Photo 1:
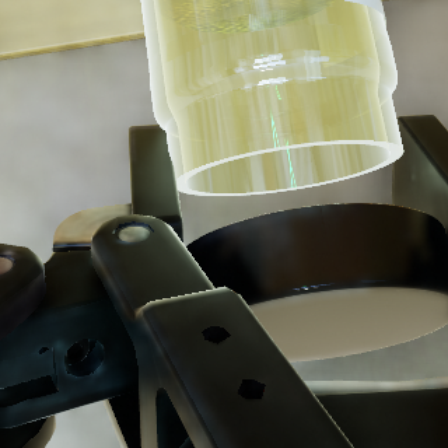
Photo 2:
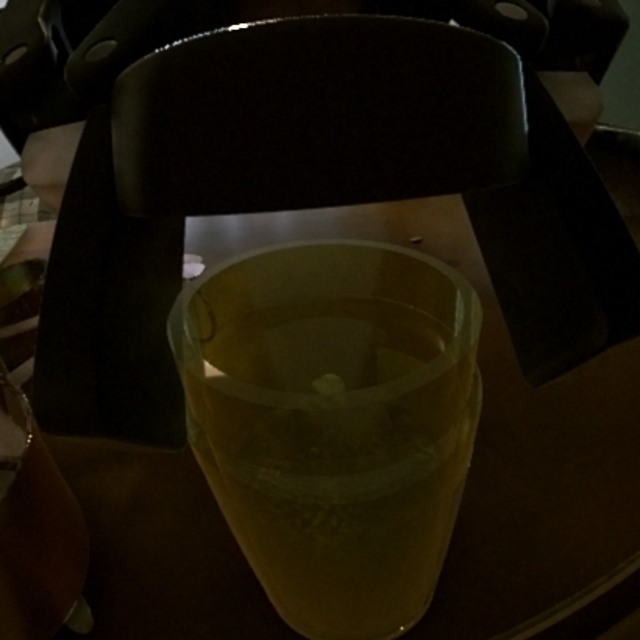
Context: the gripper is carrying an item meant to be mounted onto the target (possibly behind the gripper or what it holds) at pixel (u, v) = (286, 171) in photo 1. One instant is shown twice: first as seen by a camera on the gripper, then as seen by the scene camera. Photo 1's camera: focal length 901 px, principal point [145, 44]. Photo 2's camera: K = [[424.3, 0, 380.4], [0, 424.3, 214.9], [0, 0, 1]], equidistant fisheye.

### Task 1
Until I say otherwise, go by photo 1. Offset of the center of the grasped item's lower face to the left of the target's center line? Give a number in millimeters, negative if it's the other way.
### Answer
-0.7
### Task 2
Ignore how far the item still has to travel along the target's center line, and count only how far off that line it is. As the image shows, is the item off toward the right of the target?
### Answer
Yes
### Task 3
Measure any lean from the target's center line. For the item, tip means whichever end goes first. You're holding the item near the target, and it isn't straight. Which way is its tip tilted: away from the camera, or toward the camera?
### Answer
away
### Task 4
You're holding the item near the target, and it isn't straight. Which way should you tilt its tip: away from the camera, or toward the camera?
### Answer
toward
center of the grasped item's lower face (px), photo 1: [306, 254]
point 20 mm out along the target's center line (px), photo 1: [308, 293]
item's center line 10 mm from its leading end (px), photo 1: [317, 316]
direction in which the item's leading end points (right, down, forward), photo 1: [-0.08, -0.85, 0.53]
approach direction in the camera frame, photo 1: [-0.12, -0.93, 0.34]
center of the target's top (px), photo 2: [322, 298]
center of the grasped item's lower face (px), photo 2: [323, 187]
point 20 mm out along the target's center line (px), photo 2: [315, 133]
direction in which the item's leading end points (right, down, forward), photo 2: [0.07, 0.99, 0.14]
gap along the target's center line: 14.0 mm
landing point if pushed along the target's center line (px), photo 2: [328, 297]
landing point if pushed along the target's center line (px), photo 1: [291, 170]
